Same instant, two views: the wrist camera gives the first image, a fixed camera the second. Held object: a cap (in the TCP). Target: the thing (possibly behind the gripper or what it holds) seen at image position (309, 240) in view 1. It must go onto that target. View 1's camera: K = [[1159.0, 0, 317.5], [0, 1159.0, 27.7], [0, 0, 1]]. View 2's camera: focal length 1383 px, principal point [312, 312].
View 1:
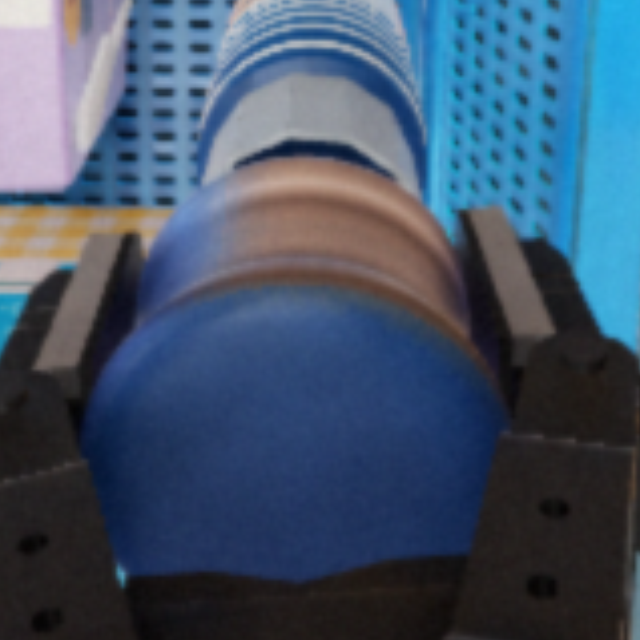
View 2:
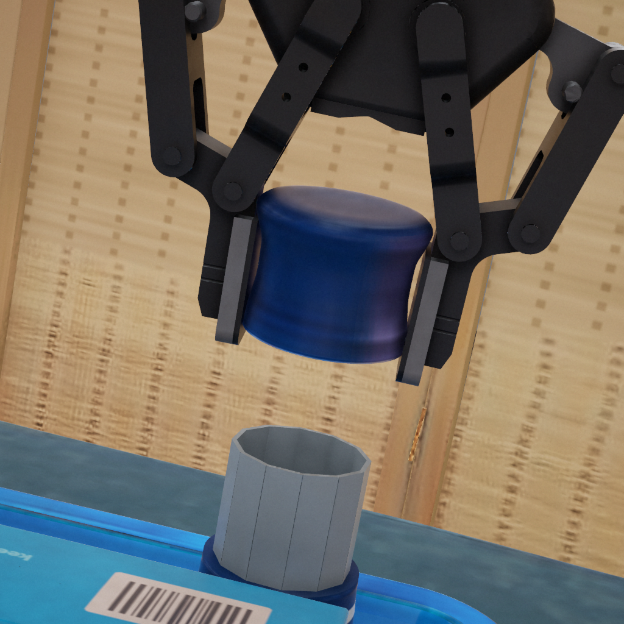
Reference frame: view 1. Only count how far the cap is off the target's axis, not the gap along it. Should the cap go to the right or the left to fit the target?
It should go to the right.

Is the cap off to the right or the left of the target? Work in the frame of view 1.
It's off to the left.

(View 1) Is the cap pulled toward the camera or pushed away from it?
pulled

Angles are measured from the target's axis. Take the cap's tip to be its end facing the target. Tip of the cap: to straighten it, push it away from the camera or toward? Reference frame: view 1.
Away
